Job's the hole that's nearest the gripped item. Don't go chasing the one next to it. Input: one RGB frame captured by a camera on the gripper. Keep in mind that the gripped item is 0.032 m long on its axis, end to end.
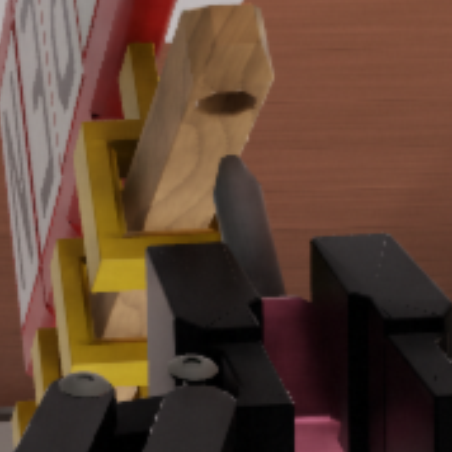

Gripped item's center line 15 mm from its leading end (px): [257, 286]
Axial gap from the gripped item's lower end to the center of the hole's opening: 7 mm
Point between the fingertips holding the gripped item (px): [266, 313]
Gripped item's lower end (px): [229, 157]
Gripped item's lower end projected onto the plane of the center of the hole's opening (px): [218, 101]
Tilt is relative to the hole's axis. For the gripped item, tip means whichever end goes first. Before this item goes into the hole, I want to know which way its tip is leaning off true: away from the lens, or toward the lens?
Away from the lens
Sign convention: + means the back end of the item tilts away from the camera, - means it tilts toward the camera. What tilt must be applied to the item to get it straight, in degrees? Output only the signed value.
+9
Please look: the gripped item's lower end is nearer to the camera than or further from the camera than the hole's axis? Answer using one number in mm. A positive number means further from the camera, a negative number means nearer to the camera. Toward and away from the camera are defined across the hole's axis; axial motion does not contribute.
-1
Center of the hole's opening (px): [225, 103]
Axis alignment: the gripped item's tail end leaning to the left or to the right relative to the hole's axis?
Right
